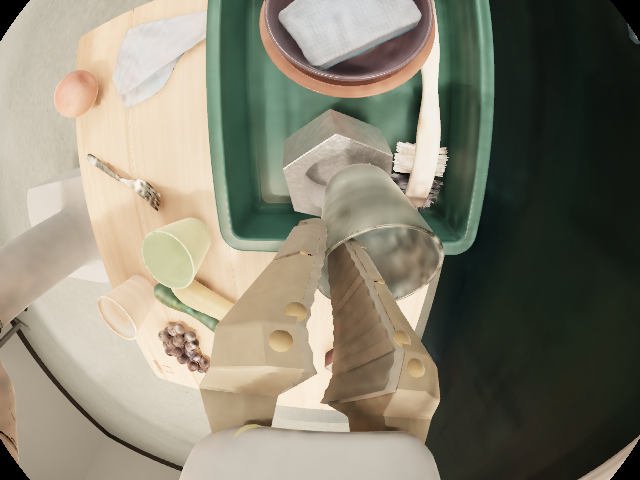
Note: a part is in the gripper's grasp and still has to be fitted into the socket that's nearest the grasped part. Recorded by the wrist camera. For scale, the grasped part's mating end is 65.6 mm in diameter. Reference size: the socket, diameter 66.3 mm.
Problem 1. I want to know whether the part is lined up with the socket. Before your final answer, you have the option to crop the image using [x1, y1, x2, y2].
[200, 90, 450, 340]
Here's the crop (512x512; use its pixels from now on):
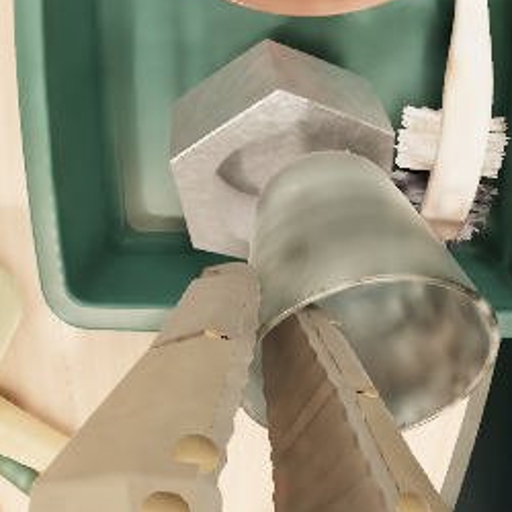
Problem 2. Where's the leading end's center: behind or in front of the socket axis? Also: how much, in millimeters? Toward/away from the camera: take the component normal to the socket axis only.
4 mm in front
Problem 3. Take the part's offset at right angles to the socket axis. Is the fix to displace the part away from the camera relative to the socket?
Yes
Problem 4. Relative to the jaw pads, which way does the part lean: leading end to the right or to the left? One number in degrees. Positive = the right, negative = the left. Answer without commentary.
-5.4
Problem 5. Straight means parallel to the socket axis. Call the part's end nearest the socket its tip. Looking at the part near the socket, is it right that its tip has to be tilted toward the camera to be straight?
Yes
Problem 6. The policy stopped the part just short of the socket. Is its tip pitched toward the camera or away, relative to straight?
Its tip is pitched away from the camera.
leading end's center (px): (325,209)
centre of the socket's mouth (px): (287,194)
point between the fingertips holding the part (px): (249,311)
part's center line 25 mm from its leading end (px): (337,250)
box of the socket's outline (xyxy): [209, 131, 363, 246]
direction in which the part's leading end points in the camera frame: [-0.06, -0.72, 0.69]
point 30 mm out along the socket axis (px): (297,247)
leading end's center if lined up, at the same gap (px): (293,223)
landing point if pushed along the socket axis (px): (318,180)
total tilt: 8.4°
